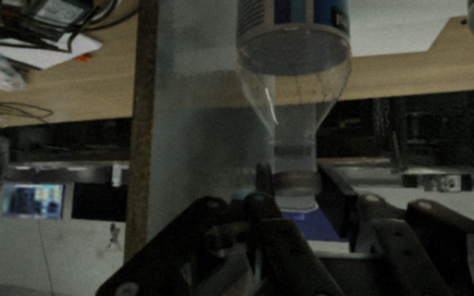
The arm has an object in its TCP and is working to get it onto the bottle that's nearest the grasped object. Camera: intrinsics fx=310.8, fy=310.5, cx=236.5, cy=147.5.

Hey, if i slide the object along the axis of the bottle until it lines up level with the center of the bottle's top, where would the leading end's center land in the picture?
(294, 155)

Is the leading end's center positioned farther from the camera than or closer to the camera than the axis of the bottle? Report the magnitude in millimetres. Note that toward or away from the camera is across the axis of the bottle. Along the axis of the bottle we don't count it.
Hard to tell from this view: somewhere between 15.0 mm closer and 9.0 mm farther. A closer look or another angle would help.

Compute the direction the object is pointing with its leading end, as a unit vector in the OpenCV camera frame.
[-0.01, -0.96, 0.29]

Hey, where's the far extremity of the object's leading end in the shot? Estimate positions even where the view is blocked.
(295, 180)

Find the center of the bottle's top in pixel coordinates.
(291, 157)

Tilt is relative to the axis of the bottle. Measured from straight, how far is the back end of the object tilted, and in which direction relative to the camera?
9°, toward the camera

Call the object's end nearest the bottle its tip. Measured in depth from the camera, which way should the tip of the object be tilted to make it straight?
Toward the camera

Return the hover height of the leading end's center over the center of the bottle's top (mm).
10.8

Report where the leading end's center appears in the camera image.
(294, 175)
